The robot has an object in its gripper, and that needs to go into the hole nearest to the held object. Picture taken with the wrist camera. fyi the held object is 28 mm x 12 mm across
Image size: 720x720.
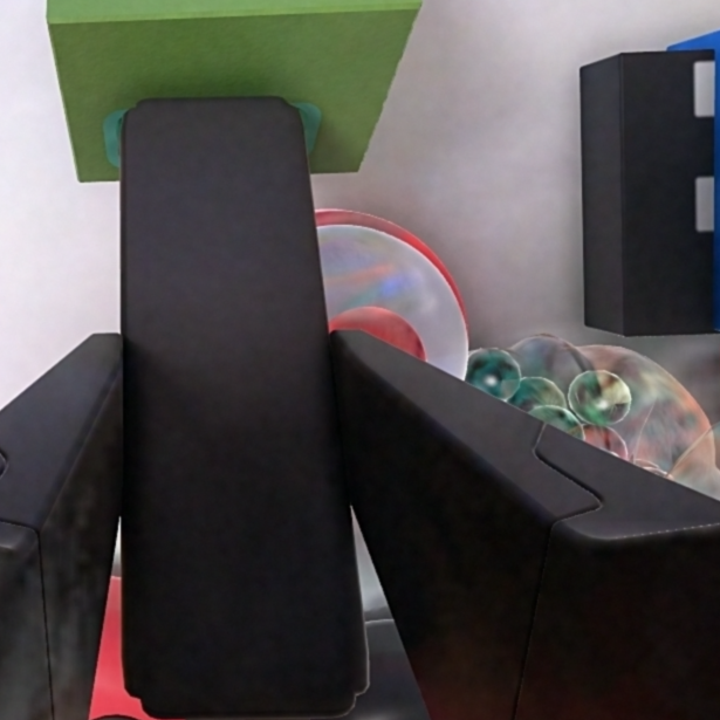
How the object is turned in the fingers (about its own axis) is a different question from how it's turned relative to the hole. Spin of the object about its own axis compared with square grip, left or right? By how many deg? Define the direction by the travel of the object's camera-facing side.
0°

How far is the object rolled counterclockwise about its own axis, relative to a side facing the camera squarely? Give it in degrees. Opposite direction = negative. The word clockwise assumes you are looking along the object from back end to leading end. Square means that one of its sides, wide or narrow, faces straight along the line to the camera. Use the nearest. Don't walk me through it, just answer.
-5

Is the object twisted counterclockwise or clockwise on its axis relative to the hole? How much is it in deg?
1° clockwise

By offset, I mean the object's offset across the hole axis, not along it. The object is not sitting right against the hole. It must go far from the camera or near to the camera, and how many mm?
Far from the camera, by 10 mm.

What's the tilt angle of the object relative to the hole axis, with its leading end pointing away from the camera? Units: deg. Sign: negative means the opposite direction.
-1

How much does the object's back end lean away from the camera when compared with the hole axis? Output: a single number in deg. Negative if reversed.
+1

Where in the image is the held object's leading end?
(208, 111)

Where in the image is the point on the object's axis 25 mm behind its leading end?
(217, 254)

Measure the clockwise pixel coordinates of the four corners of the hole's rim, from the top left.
(114, 113), (311, 106), (298, 159), (119, 166)

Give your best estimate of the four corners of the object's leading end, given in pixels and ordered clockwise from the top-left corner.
(133, 91), (288, 88), (278, 129), (135, 132)

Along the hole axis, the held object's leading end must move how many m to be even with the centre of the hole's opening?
0.002 m

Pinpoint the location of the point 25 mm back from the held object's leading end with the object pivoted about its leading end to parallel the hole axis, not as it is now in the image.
(219, 252)

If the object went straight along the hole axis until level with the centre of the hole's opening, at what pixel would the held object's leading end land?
(208, 103)
